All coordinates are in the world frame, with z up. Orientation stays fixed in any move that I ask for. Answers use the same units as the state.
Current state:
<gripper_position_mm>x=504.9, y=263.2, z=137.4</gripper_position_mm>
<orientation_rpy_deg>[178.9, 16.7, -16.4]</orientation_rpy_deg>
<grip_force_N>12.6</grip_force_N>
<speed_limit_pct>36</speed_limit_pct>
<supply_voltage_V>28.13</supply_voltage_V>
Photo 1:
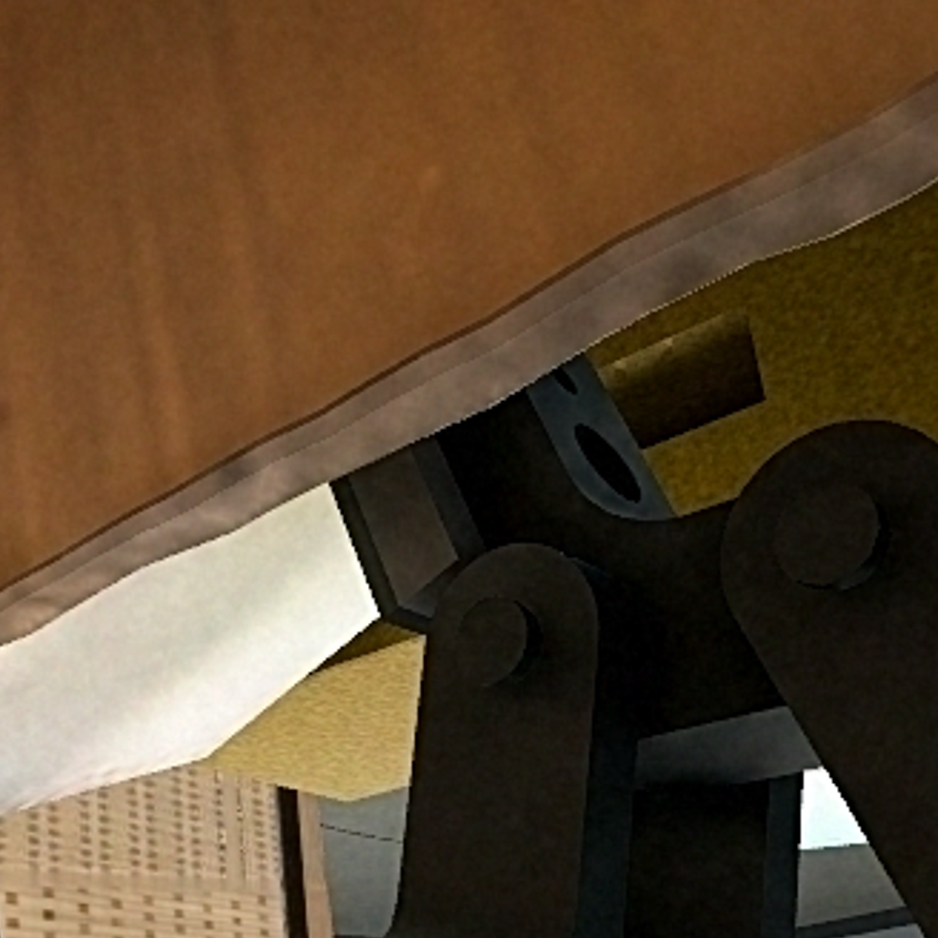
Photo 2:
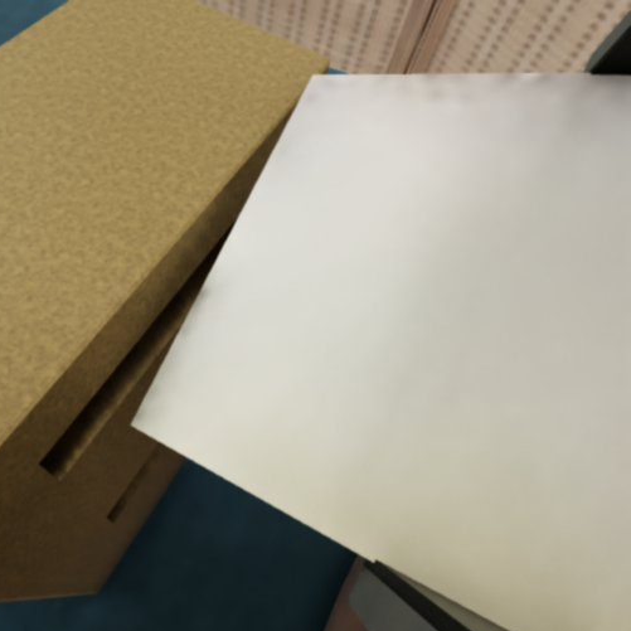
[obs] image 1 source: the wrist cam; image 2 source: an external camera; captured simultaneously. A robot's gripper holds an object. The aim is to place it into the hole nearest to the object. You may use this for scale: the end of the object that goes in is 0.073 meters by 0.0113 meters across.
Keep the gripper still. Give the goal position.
x=504.9, y=263.2, z=137.4
